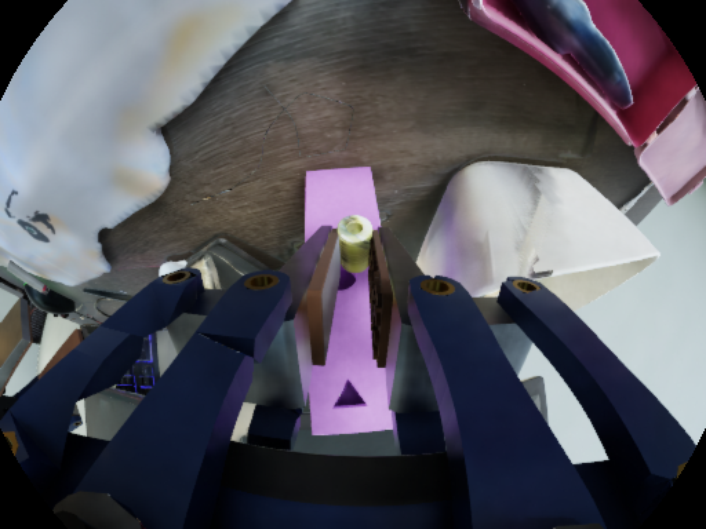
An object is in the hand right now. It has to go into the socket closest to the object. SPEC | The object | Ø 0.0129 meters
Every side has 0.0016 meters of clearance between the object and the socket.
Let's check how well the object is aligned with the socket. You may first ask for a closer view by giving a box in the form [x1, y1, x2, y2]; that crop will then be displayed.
[270, 220, 410, 360]
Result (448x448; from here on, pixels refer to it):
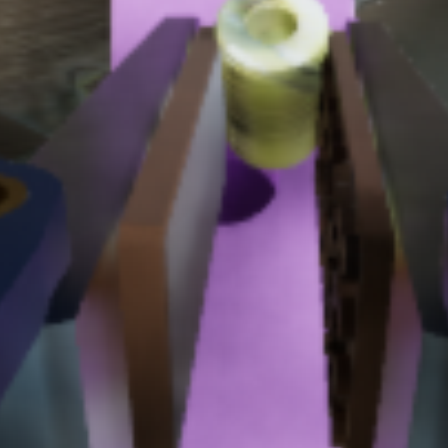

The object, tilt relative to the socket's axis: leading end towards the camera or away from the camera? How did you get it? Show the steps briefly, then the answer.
Leading end at (272, 130)
20 mm back along its center line: (272, 37)
If it were straight, that would be at (273, 49)
The difference has a component of 11.9 px away from the camera
At about 7.48 px/mm, that's 11.9 / 7.48 = 1.6 mm
Its tail end leans asin(1.6 / 20) = 5° that way, so its leading end points towards the camera
Final answer: Towards

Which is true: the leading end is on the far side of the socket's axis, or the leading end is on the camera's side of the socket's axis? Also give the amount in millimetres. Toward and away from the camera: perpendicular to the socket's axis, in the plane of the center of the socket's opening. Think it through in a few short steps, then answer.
Leading end at (272, 130), socket at (222, 171)
Gap along the axis ≈ 8.1 mm
Pushed straight in, it lands at (272, 156)
Its miss has a component of 12.0 px away from the camera
Scale that way ≈ 6.48 px/mm
Offset = 12.0 / 6.48 = 1.9 mm
Final answer: 1.9 mm to the far side

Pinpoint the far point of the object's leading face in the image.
(269, 89)

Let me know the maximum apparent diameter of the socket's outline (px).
115

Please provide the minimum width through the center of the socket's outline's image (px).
105

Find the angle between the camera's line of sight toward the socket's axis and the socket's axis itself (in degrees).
24

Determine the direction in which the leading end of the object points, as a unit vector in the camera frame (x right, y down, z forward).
[0.01, 0.51, 0.86]

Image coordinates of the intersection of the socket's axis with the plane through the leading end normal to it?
(219, 145)
